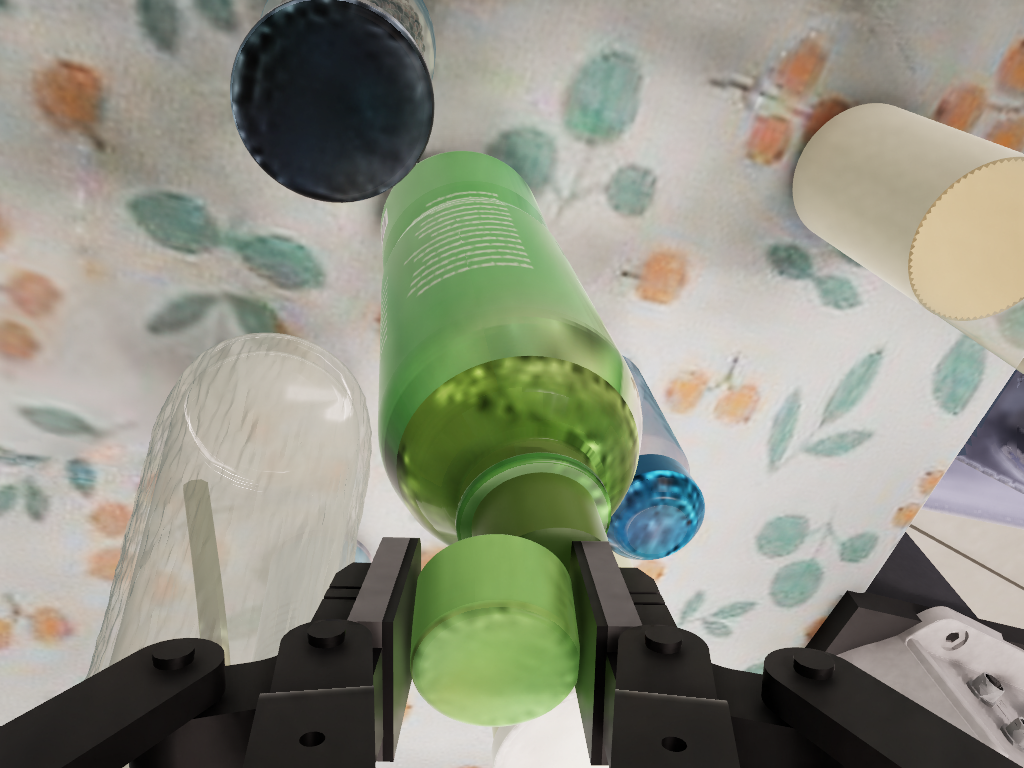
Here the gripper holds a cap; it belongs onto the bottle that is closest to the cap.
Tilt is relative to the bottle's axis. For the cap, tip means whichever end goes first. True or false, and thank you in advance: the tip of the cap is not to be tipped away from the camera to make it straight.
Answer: True
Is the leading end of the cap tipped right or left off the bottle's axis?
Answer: right
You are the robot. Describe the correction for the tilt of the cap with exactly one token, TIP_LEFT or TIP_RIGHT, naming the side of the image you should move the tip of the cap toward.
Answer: TIP_LEFT
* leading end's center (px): [493, 596]
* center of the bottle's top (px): [549, 582]
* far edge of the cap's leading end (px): [506, 652]
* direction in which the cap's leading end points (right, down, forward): [-0.04, -0.48, 0.88]
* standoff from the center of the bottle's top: 1.8 mm
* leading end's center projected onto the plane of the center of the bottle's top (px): [492, 589]
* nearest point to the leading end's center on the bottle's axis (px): [550, 589]
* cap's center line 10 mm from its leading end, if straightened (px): [500, 636]
